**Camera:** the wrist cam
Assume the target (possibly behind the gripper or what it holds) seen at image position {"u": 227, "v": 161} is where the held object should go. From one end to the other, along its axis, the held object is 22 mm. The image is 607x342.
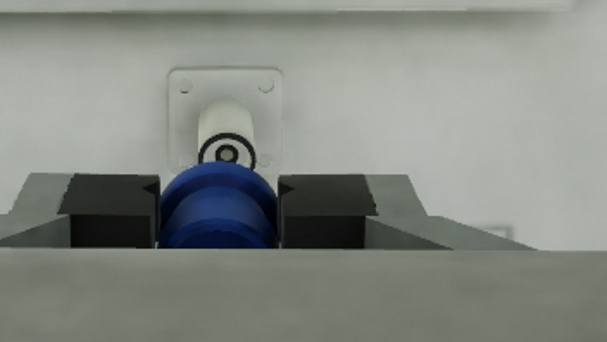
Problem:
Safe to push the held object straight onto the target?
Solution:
Not yet. Move the held object 1.3 mm to the right and 6.6 mm further from the camera. Then guide it straight on.

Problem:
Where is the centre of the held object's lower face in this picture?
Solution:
x=218, y=217

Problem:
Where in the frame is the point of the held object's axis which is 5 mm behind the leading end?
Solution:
x=218, y=236

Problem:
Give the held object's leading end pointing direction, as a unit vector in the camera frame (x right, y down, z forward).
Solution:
[0.01, -0.33, 0.94]

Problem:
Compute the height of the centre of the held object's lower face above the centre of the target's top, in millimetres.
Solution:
32.6 mm

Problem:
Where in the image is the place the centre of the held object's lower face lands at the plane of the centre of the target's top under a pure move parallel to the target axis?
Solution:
x=216, y=118
